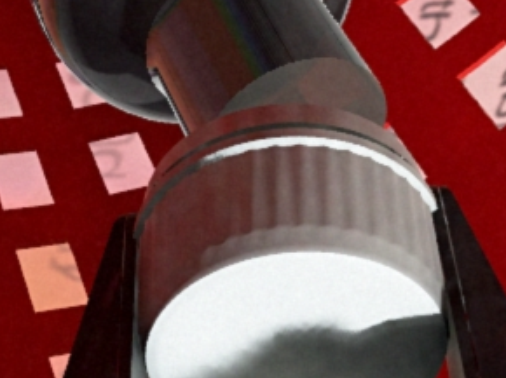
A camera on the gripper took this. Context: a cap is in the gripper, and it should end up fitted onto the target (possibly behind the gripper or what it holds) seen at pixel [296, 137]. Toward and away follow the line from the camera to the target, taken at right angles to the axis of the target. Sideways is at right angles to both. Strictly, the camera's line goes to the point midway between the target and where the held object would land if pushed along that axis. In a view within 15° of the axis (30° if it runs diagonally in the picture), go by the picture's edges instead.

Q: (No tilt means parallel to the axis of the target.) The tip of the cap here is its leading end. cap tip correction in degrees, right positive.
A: -17
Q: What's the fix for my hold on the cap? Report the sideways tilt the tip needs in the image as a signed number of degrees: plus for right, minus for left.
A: -17°
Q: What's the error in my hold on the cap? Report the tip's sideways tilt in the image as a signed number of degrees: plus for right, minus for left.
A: 17°
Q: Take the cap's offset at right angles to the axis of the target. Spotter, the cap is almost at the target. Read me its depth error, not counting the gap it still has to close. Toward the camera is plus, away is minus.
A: +5.0 mm
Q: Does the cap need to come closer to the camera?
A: No.
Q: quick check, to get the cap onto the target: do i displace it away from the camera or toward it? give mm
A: away from the camera, 5.0 mm
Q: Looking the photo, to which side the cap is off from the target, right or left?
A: Left
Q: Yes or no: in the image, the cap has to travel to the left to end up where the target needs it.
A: No
